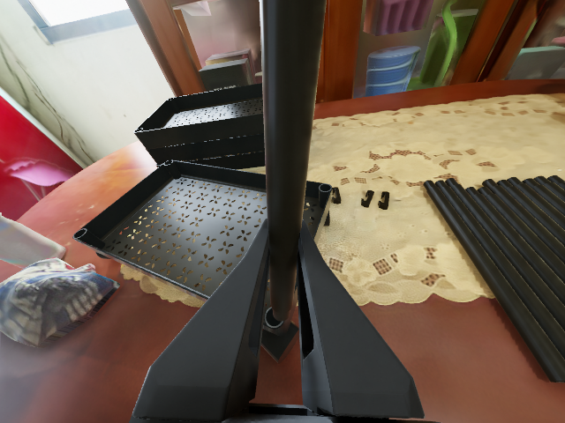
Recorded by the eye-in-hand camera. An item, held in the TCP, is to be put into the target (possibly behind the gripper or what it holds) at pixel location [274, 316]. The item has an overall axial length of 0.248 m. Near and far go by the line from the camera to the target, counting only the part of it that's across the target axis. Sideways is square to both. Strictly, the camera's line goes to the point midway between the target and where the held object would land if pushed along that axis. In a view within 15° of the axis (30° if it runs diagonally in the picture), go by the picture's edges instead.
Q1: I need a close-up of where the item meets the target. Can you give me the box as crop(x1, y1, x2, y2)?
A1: crop(240, 250, 340, 350)
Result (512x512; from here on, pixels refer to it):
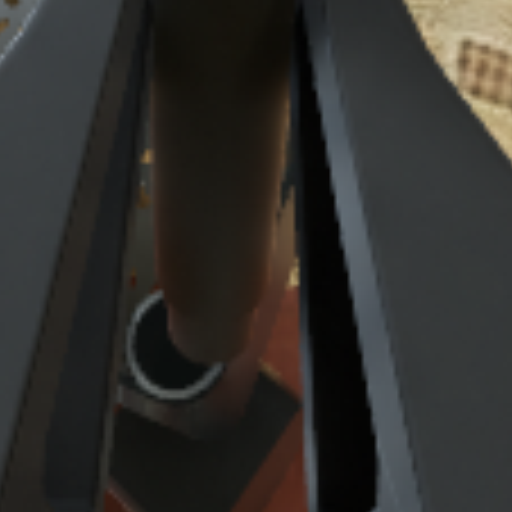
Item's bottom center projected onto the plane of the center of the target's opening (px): (222, 345)
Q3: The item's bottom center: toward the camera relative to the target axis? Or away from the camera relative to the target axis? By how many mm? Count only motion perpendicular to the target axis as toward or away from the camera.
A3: 4.7 mm toward
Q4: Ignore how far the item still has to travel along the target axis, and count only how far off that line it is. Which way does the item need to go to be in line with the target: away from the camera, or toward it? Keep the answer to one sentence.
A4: It needs to go away from the camera.
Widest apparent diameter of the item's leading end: 90 px
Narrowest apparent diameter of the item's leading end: 87 px
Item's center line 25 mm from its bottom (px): (214, 238)
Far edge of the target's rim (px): (157, 302)
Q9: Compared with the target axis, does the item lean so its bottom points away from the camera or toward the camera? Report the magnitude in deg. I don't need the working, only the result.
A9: 3 deg toward
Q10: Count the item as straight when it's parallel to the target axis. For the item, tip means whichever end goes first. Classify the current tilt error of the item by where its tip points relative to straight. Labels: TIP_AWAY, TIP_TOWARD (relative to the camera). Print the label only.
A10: TIP_TOWARD
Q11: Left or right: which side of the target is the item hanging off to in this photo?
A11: right
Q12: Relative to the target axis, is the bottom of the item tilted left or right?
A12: Left
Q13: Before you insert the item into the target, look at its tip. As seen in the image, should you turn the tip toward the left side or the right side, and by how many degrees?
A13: The right side, 12 degrees
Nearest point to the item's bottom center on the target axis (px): (162, 315)
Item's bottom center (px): (211, 320)
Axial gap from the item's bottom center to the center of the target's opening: 13.8 mm
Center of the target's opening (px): (176, 340)
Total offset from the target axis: 7.8 mm
